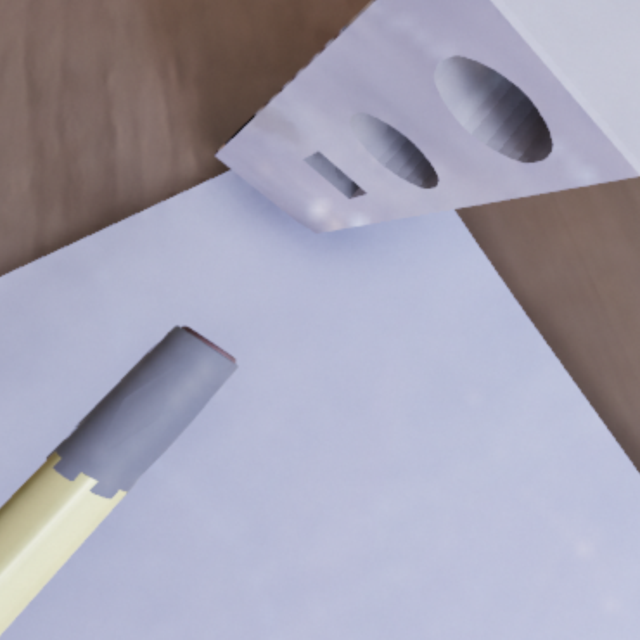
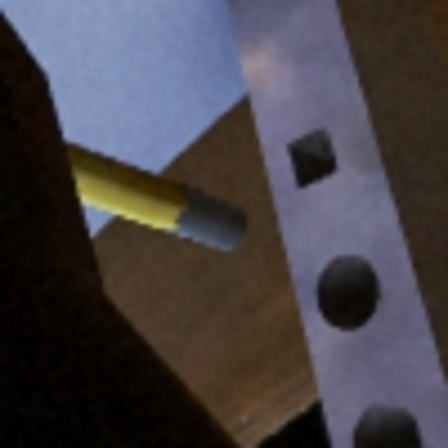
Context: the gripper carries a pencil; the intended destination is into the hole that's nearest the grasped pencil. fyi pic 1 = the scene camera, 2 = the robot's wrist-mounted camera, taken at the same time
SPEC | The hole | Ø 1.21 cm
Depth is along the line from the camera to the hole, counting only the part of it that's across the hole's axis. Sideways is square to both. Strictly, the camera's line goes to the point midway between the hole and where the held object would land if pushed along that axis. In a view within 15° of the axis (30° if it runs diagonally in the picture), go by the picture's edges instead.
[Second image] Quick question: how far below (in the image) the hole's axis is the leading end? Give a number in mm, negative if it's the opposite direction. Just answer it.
-4
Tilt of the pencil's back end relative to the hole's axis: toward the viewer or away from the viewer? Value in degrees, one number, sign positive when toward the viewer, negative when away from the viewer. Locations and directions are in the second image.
1
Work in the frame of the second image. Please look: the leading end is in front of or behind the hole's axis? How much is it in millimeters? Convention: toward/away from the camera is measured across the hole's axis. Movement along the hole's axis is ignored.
Behind, 2 mm
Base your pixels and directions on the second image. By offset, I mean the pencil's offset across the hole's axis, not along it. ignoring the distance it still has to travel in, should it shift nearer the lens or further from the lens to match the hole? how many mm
nearer the lens, 2 mm
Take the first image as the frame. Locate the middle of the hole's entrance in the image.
x=394, y=152
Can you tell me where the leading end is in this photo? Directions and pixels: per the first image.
x=211, y=342
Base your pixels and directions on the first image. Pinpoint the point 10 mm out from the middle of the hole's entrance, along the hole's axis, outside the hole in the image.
x=335, y=217
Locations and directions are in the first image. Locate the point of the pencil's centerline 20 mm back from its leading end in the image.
x=39, y=528
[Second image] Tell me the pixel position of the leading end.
x=231, y=227
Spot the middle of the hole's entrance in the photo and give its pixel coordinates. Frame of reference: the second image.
x=347, y=292
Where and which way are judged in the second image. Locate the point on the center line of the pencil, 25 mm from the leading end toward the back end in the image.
x=118, y=187
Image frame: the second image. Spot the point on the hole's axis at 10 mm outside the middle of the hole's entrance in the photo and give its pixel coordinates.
x=307, y=278
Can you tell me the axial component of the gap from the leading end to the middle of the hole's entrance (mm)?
27 mm
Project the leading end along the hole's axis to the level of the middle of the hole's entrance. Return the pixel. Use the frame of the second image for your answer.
x=342, y=266
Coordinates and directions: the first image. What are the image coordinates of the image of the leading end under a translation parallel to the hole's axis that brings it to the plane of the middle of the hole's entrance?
x=380, y=156
